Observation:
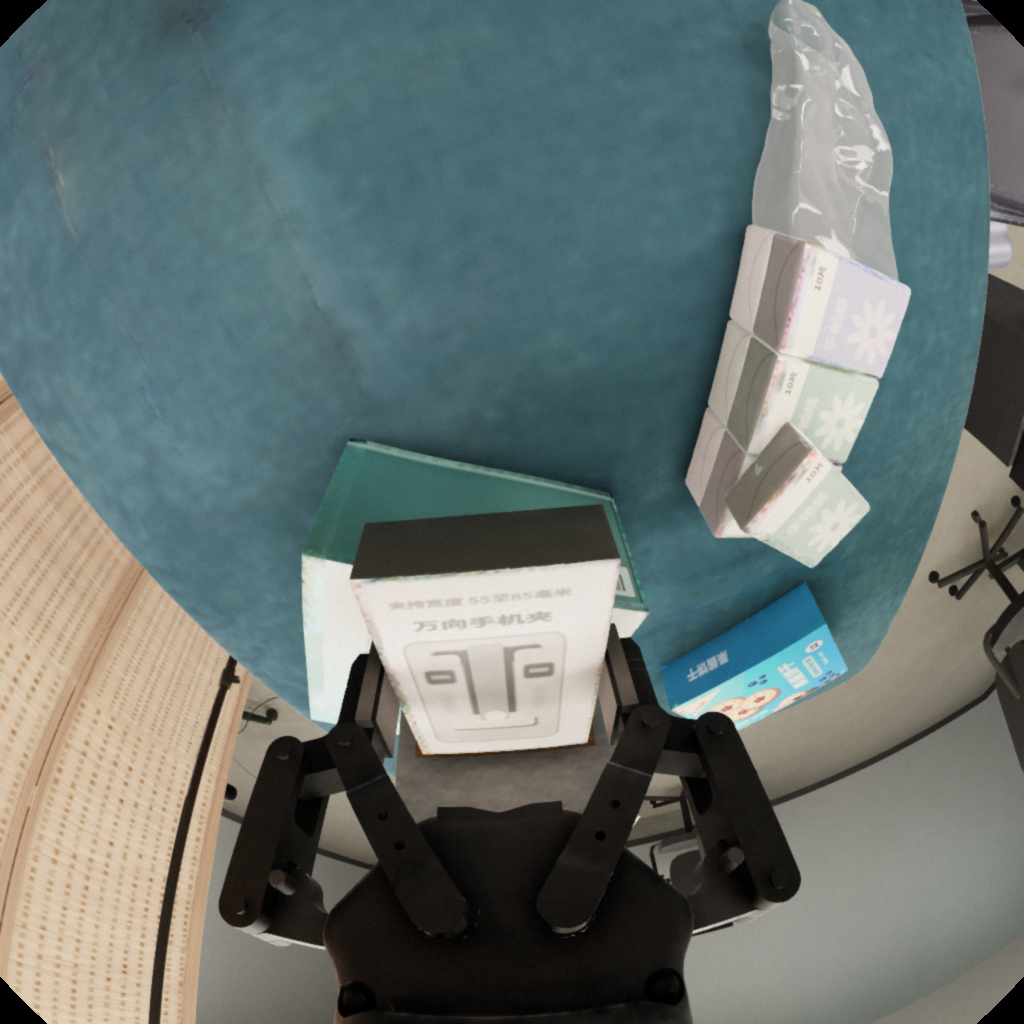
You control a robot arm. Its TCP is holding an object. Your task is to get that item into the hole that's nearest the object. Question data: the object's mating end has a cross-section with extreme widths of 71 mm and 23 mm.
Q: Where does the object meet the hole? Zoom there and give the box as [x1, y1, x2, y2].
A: [290, 460, 650, 820]
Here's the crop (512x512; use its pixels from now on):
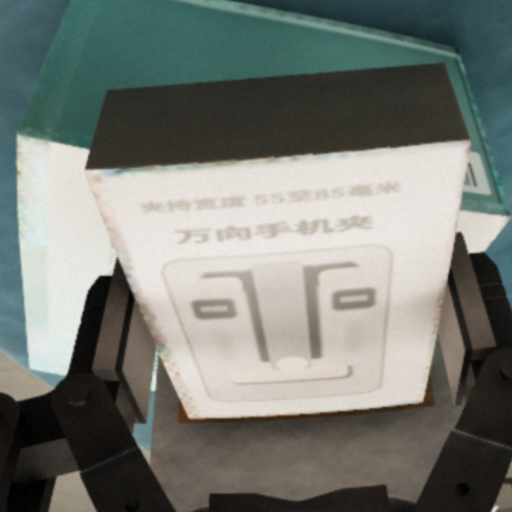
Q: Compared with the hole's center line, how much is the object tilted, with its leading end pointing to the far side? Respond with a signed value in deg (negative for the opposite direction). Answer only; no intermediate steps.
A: -1
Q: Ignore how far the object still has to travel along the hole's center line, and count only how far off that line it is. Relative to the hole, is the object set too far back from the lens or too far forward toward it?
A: Too far forward toward the lens, 5.0 mm.
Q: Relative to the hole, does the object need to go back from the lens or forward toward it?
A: Back from the lens, 5.0 mm.
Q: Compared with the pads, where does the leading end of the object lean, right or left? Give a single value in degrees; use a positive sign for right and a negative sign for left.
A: +1
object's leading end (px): (303, 381)
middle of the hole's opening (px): (303, 380)
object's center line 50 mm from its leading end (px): (287, 295)
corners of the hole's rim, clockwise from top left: (195, 353), (410, 338), (419, 403), (192, 418)
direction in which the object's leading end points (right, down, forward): [0.06, 0.78, 0.62]
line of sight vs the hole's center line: 25°
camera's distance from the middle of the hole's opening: 22.6 cm
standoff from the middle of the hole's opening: 10.5 mm
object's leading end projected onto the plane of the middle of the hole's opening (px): (306, 394)
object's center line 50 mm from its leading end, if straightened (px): (287, 298)
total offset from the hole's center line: 5.0 mm
